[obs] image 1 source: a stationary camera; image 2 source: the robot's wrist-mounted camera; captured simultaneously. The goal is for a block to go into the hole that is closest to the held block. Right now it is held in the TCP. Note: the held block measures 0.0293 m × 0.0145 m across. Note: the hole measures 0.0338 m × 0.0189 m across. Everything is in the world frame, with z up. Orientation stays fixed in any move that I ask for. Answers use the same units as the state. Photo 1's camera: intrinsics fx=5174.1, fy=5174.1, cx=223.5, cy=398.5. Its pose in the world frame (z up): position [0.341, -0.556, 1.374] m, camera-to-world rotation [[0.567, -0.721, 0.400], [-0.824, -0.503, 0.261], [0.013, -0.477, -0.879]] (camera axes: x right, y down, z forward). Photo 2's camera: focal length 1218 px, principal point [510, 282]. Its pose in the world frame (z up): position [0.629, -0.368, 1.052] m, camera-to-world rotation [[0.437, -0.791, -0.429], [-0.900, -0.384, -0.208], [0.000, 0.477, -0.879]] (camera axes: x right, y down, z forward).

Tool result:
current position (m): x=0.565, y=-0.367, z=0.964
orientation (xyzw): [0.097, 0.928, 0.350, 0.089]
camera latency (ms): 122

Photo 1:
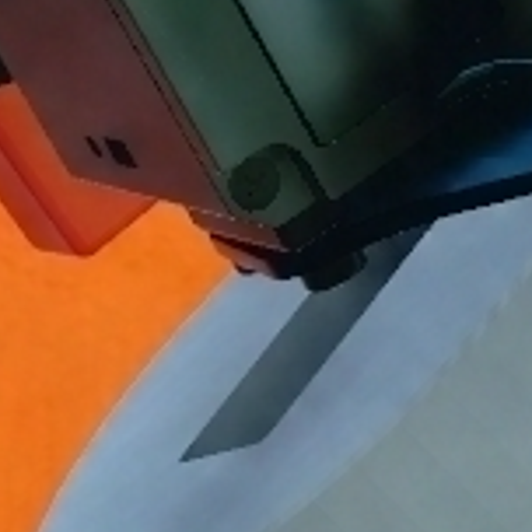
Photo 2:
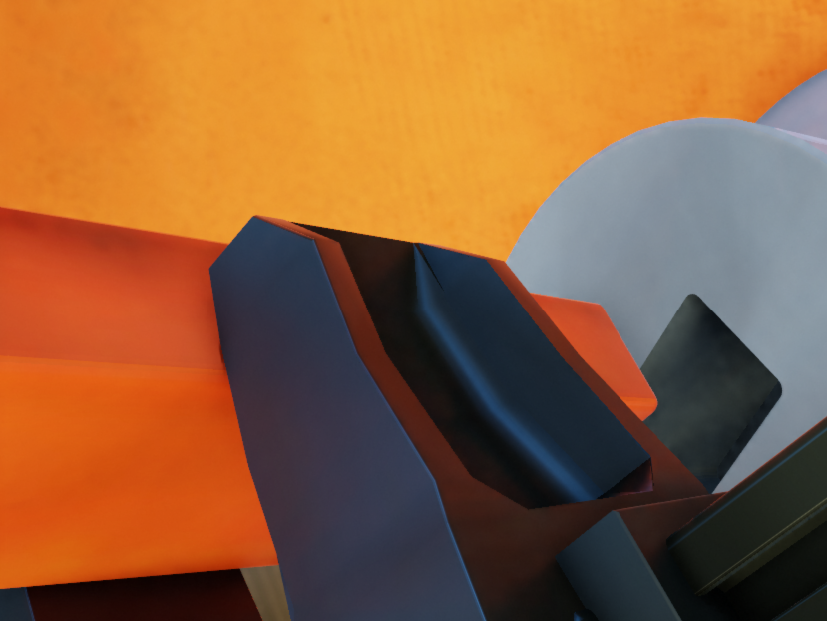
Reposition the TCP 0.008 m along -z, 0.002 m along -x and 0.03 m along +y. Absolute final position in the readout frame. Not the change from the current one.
x=0.563, y=-0.337, z=0.956
